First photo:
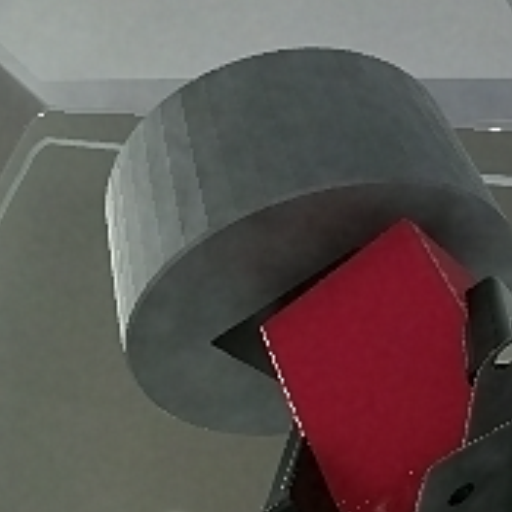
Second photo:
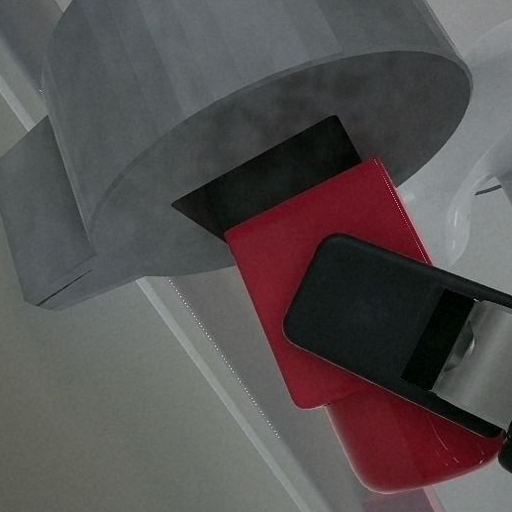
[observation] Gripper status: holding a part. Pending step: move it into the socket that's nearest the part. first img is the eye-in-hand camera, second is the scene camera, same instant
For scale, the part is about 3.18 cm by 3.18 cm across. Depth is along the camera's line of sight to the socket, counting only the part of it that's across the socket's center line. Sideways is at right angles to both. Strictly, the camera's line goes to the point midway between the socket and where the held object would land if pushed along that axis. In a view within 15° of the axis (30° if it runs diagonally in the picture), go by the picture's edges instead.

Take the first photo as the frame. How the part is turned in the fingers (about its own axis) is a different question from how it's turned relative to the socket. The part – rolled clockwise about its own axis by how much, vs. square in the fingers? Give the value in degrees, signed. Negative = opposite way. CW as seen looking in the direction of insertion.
0
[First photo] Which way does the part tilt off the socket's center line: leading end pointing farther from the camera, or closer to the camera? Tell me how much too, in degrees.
1° farther
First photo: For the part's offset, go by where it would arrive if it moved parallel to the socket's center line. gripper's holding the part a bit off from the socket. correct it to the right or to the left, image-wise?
to the left
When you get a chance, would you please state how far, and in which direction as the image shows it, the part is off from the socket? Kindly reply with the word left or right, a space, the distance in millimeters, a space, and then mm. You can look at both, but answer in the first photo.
right 9.6 mm
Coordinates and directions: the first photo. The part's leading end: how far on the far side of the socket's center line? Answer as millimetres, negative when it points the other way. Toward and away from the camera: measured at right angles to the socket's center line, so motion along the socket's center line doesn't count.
-7.9
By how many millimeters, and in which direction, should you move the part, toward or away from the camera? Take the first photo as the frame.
7.9 mm away from the camera
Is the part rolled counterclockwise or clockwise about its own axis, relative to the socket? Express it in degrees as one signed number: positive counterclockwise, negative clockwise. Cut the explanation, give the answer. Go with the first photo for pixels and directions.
1
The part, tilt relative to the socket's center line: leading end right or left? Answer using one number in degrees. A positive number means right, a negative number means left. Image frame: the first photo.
-4
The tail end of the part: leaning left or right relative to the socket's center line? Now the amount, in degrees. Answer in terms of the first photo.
4° right
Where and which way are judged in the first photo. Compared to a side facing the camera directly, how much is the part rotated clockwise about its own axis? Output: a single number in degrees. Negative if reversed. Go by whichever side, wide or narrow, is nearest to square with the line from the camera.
-17
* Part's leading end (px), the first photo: [378, 307]
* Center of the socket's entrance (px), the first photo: [331, 331]
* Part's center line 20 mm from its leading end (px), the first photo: [424, 395]
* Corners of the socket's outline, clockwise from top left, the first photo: [207, 343], [357, 245], [443, 317], [311, 398]
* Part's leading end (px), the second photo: [314, 212]
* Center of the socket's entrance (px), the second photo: [274, 188]
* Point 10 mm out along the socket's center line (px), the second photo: [293, 231]
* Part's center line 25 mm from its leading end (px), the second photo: [364, 321]
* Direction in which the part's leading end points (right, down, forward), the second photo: [-0.30, -0.90, 0.30]
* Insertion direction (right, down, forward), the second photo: [-0.28, -0.89, 0.37]
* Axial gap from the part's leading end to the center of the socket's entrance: 4.0 mm
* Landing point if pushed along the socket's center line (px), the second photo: [307, 196]
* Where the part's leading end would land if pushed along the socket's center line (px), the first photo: [371, 290]
